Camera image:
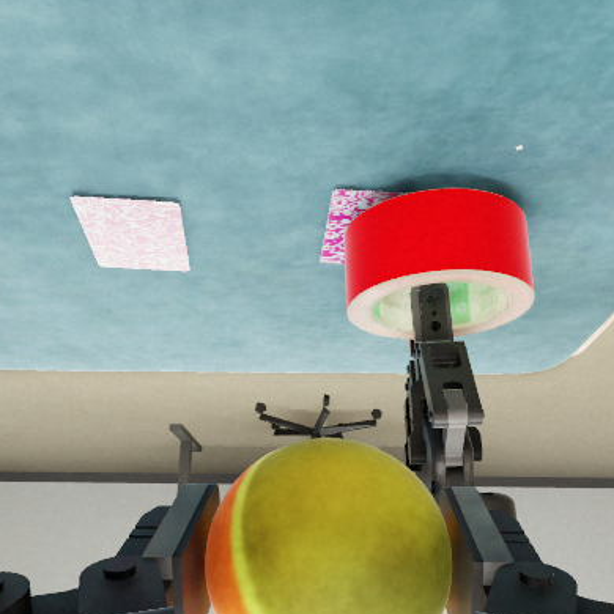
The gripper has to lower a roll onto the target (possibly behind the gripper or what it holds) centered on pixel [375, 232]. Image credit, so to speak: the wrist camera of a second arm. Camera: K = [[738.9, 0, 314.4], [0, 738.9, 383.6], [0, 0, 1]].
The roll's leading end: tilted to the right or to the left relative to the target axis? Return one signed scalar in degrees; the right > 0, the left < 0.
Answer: -2
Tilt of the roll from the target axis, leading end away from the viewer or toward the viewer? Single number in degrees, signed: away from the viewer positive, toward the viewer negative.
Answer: -1
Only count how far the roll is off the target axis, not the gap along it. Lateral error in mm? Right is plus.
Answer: 32.4 mm
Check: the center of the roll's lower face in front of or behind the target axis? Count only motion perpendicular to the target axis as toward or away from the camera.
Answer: In front
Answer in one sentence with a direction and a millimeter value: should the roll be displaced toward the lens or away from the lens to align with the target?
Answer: It should be displaced 7.5 mm away from the lens.
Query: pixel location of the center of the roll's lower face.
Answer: (433, 234)
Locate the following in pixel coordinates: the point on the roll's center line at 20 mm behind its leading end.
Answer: (435, 267)
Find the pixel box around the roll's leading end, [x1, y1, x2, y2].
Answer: [344, 187, 525, 271]
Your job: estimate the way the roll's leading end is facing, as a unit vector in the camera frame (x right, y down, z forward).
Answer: [-0.03, -0.96, 0.27]
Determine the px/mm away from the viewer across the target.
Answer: 0.8
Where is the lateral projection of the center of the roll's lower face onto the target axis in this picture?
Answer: (376, 243)
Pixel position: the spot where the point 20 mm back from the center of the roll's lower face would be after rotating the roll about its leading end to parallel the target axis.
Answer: (434, 267)
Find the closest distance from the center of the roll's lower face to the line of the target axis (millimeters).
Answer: 33.3
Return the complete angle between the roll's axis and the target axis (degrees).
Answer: 3
